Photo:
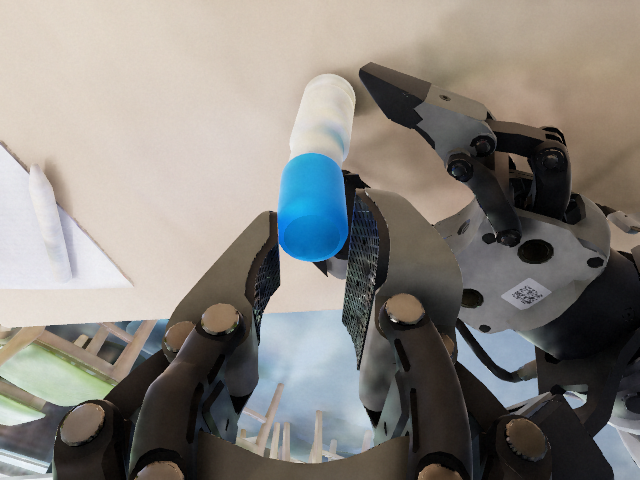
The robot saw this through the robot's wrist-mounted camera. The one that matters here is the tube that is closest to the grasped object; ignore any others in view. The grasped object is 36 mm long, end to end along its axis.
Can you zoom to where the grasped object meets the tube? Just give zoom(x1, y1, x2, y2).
zoom(230, 120, 390, 280)
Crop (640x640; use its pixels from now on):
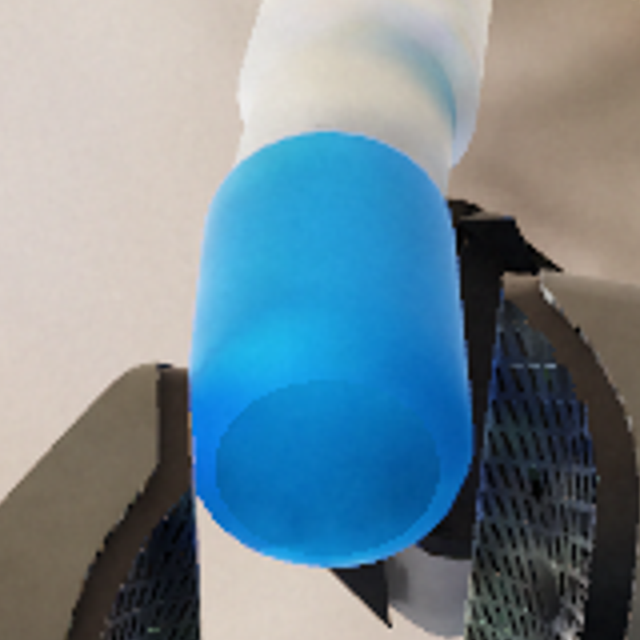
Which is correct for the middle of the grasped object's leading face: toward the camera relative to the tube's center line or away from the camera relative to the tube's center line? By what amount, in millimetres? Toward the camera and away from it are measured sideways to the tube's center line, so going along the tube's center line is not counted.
0 mm
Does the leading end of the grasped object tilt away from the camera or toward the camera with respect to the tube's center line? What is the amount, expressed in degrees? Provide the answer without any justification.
away, 9.7 degrees
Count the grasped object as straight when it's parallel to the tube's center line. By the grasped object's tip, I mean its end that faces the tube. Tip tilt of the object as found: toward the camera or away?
As found, the tip is tilted 9.7° away from the camera.
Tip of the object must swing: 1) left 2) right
2
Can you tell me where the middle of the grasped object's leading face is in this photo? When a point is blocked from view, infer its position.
[328, 243]
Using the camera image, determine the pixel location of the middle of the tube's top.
[336, 204]
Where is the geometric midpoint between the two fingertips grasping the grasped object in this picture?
[340, 393]
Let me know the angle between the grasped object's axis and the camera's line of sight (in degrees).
30.4 degrees
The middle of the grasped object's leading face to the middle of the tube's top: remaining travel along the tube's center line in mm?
6 mm
